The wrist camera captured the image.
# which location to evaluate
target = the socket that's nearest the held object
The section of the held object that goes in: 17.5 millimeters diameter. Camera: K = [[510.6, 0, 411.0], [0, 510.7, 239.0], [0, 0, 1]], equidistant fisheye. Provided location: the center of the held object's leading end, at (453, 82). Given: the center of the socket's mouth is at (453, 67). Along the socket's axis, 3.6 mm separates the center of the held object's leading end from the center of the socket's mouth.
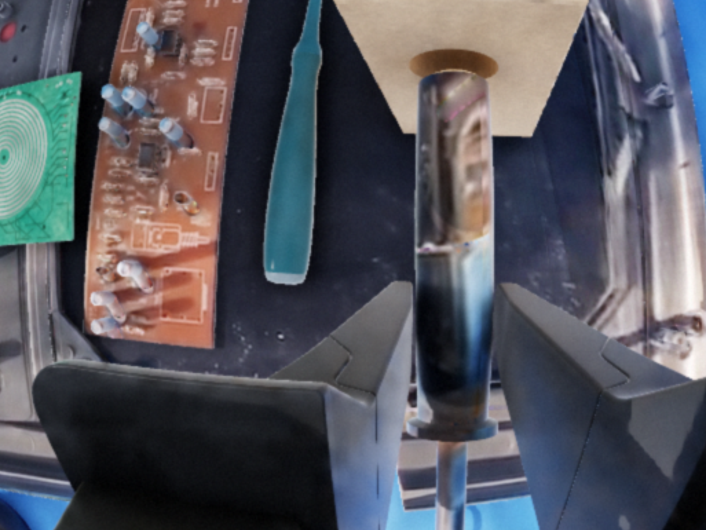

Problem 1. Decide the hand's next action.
Tilt the held object's back end 2° left and 6° to the far side, pivoting on its leading end. Then guide it straight in.
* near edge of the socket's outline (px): (453, 48)
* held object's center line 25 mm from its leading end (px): (454, 181)
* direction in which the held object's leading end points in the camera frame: [0.01, -0.99, 0.16]
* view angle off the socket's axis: 68°
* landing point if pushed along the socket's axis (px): (453, 68)
